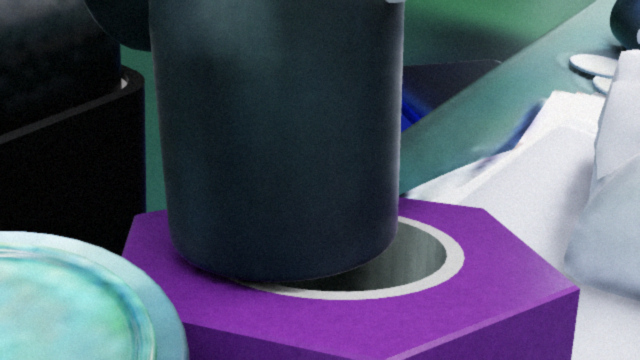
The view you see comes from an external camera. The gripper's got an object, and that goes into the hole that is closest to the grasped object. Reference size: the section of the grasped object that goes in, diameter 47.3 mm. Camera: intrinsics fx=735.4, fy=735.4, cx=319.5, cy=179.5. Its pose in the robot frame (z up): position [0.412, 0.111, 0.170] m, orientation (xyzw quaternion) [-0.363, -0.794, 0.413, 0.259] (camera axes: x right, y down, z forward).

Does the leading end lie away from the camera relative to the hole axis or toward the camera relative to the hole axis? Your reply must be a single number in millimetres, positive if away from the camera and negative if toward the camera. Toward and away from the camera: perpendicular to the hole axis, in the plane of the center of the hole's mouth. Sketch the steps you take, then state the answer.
Leading end at (284, 230), hole at (332, 245)
Gap along the axis ≈ 4.1 mm
Pushed straight in, it lands at (284, 248)
Its miss has a component of 4.1 px toward the camera
Scale that way ≈ 1.62 px/mm
Offset = 4.1 / 1.62 = 2.5 mm
So: -2.5

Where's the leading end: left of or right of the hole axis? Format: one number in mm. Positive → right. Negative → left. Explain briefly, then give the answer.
Leading end at (284, 230), hole at (332, 245)
Gap along the axis ≈ 4.1 mm
Pushed straight in, it lands at (284, 248)
Its miss has a component of 47.8 px left
Scale that way ≈ 4.68 px/mm
Offset = 47.8 / 4.68 = 10.2 mm
So: -10.2

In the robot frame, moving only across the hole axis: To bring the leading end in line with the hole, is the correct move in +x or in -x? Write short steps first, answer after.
Move right ≈ 10.2 mm, along [-0.60, 0.79, 0.08]
Move away from the camera ≈ 2.5 mm, along [-0.78, -0.56, -0.29]
x: 10.2 × -0.6 + 2.5 × -0.78 = -8.1 mm
So: -x

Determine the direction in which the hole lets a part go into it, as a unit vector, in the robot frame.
[0.18, 0.24, -0.95]

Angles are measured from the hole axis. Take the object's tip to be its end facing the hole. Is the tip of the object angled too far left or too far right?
Too far right

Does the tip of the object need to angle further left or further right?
Further left

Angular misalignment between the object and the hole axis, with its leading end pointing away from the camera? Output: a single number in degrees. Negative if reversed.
7

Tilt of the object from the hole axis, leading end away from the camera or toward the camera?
Away

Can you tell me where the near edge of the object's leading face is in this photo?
(279, 287)

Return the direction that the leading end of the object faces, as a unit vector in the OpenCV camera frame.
[0.01, 0.93, 0.38]

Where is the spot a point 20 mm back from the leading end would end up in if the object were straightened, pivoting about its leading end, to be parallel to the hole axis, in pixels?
(286, 137)
